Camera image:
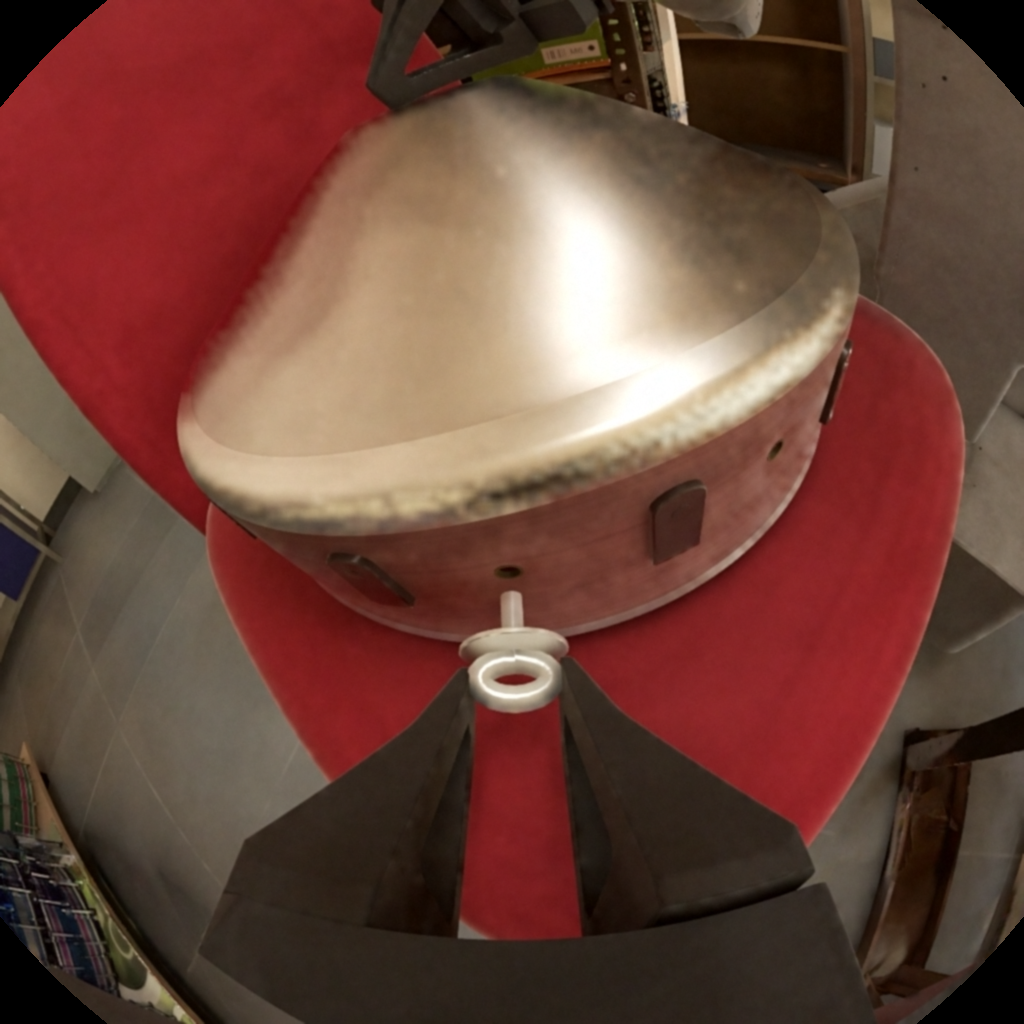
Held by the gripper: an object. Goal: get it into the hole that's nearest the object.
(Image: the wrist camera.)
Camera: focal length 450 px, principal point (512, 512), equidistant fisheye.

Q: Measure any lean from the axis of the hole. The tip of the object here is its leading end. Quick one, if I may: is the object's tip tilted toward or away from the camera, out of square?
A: Away

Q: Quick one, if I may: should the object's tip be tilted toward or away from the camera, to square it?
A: Toward

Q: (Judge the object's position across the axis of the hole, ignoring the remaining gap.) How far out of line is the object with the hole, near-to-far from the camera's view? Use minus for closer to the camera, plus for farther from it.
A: +3 mm
